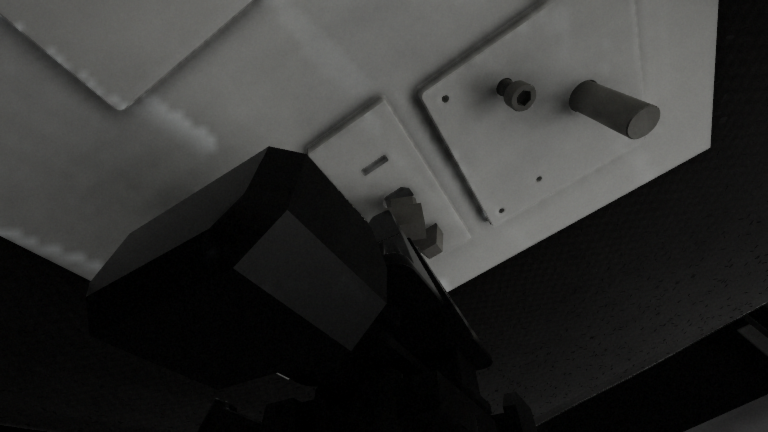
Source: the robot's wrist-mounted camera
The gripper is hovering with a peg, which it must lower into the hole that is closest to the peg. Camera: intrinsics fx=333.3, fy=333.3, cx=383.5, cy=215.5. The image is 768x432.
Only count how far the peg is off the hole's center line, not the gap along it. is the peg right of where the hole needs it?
yes

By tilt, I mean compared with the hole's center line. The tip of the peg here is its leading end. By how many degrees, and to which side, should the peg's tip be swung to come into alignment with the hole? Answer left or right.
9 degrees, left
